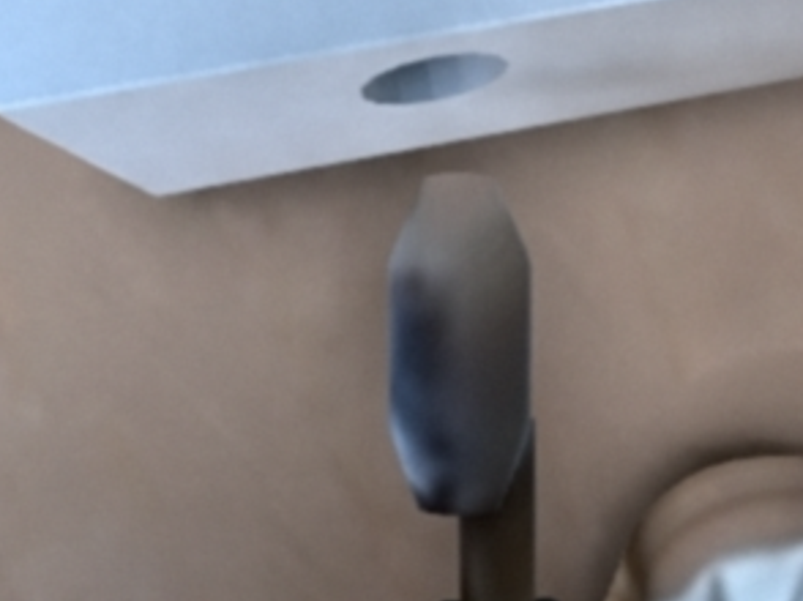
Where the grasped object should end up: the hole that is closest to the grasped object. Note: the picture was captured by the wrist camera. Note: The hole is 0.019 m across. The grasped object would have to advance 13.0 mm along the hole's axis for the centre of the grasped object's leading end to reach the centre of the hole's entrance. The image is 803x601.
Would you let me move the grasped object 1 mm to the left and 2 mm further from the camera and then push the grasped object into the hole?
Not yet. Tilt the grasped object's back end 11 degrees to the right, pivoting on its leading end. Then make that move, and slide it straight in.
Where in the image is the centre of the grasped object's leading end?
(459, 179)
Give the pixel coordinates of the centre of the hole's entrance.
(434, 80)
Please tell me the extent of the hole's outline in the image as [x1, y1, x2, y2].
[361, 53, 507, 104]
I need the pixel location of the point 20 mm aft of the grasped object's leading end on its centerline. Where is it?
(461, 338)
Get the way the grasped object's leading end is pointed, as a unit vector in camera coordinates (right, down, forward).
[-0.01, -1.00, -0.02]
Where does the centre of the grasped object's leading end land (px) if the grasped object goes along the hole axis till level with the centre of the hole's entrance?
(438, 76)
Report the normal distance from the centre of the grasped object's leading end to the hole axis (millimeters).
2
